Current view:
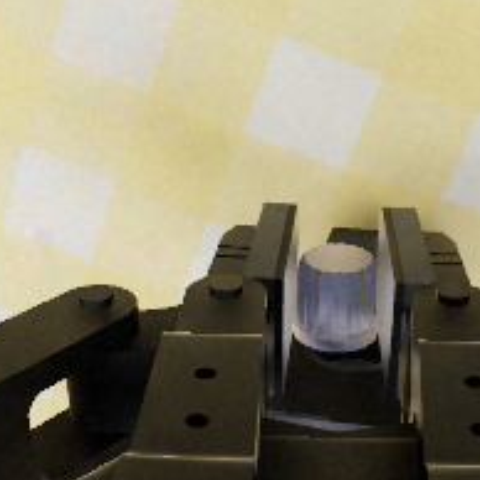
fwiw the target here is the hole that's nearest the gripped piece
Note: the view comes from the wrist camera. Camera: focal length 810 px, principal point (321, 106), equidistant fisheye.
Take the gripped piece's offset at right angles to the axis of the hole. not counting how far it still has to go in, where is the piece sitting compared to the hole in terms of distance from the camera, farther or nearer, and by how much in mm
farther, 2 mm
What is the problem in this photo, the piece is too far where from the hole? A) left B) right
A
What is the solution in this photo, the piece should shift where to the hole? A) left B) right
B
